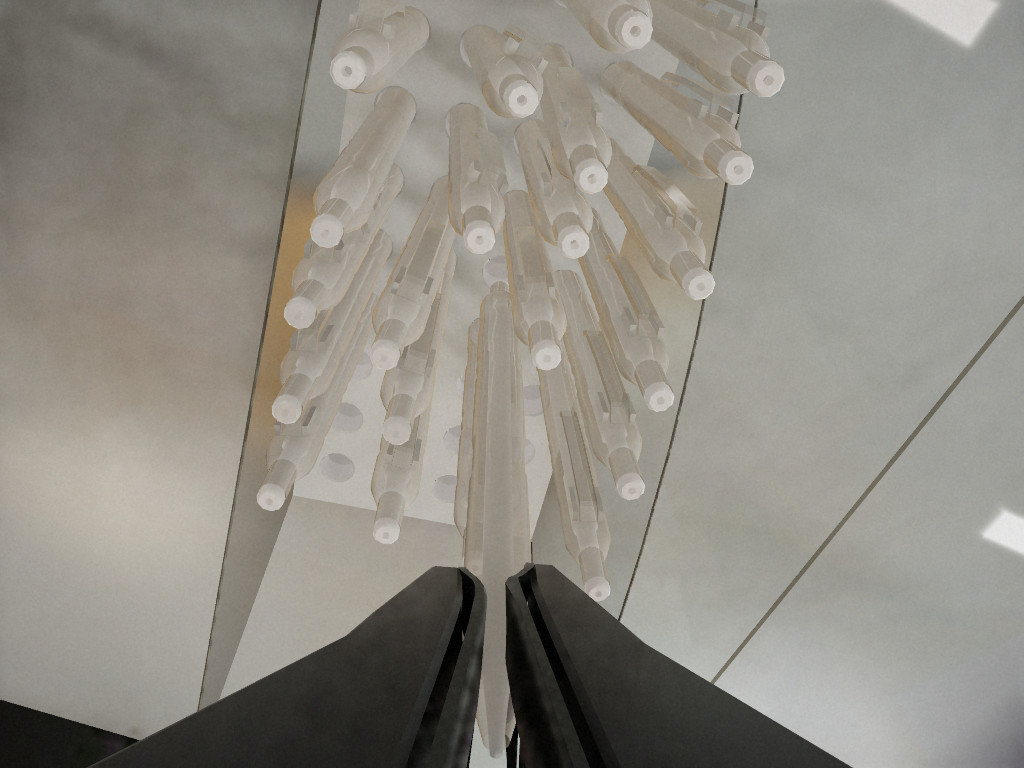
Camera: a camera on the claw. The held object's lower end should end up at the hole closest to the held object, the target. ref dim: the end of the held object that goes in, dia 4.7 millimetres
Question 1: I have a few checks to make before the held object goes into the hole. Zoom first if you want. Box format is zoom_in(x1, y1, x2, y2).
zoom_in(400, 200, 570, 370)
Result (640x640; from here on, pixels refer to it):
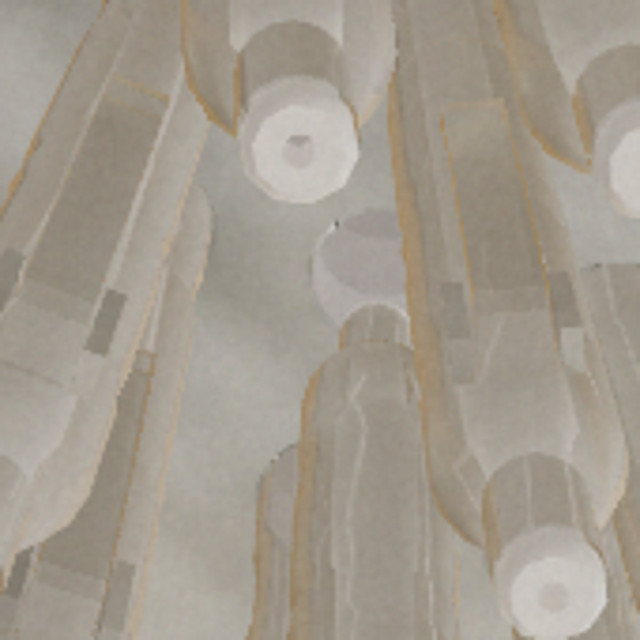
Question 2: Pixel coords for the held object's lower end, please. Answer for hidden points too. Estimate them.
[376, 328]
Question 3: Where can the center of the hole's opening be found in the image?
[381, 279]
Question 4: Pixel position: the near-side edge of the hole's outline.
[382, 214]
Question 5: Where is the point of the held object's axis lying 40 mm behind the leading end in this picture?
[375, 583]
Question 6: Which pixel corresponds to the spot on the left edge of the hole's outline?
[312, 277]
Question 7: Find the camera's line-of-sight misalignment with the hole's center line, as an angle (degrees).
21°
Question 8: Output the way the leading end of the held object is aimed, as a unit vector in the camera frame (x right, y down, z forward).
[-0.01, -0.45, 0.90]
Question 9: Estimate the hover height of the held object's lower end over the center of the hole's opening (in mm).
17.7 mm
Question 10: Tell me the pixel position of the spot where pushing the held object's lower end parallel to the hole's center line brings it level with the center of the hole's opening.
[378, 233]
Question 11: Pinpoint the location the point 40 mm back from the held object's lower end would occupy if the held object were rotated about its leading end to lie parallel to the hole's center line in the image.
[370, 606]
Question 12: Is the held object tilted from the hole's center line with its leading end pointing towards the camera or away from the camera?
Away
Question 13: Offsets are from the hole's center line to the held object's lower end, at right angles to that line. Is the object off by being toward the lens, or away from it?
Toward the lens, 3.4 mm.
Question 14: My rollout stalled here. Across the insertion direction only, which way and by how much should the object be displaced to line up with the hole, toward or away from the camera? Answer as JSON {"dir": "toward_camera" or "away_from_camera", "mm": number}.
{"dir": "away_from_camera", "mm": 3.4}
